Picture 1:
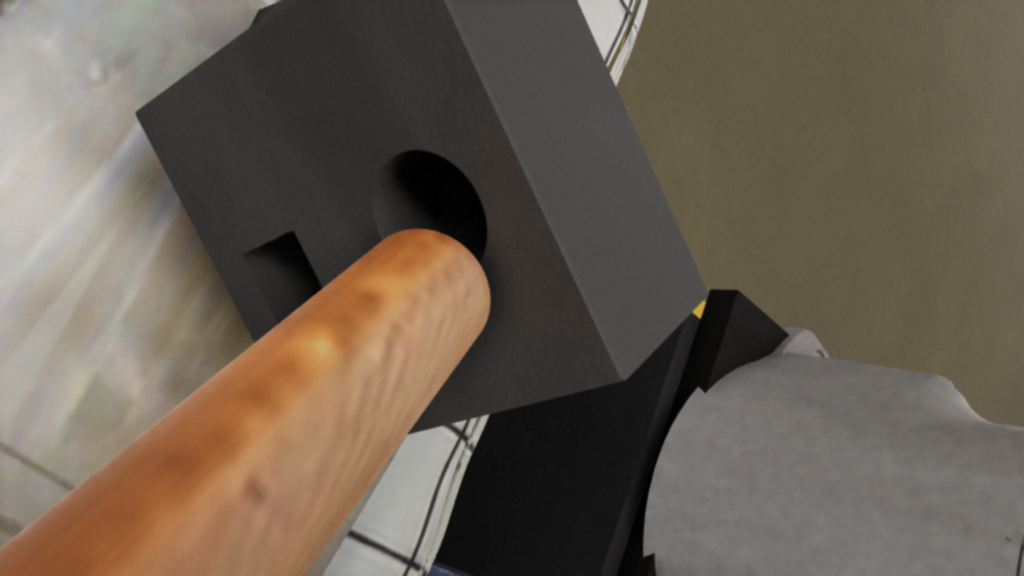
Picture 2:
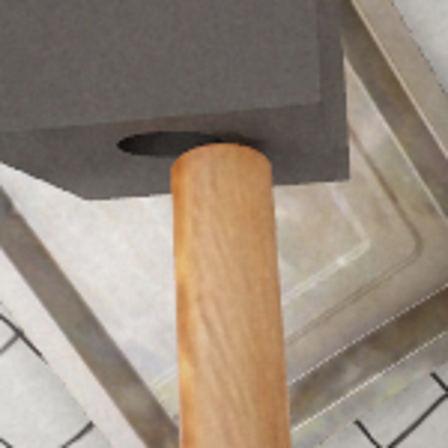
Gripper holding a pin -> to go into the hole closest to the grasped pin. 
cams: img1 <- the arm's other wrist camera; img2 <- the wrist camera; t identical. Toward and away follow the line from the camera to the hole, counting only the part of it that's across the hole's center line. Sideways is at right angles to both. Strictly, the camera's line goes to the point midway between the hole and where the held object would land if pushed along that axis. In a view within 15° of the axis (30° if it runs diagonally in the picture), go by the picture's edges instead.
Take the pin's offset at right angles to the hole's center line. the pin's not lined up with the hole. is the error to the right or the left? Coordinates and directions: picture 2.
to the right

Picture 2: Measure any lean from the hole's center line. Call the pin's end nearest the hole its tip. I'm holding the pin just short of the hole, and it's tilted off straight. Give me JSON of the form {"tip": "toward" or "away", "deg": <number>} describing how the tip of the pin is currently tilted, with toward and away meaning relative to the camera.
{"tip": "away", "deg": 18}

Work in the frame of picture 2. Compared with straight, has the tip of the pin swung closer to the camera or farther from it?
farther

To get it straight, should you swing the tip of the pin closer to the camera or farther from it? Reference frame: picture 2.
closer
